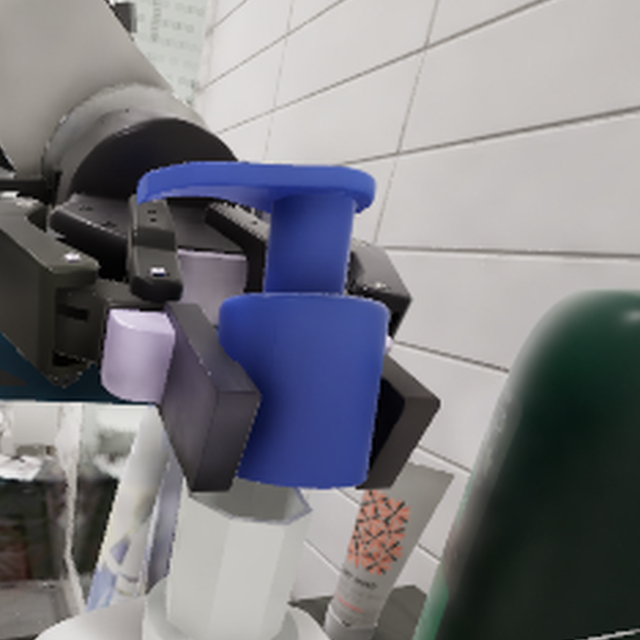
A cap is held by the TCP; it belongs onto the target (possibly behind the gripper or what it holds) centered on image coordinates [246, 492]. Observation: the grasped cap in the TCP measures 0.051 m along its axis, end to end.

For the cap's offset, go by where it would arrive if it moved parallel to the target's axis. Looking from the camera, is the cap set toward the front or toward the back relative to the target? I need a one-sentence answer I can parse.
It is set toward the back.
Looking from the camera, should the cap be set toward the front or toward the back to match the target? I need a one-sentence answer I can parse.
It should be set toward the front.
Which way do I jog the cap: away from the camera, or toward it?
toward
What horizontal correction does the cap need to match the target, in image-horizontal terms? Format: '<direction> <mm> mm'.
left 5.6 mm
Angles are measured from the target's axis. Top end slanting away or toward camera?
away
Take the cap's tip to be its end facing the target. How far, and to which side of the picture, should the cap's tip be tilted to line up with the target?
6.0° to the left
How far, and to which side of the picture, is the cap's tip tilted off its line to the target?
6.0° to the right
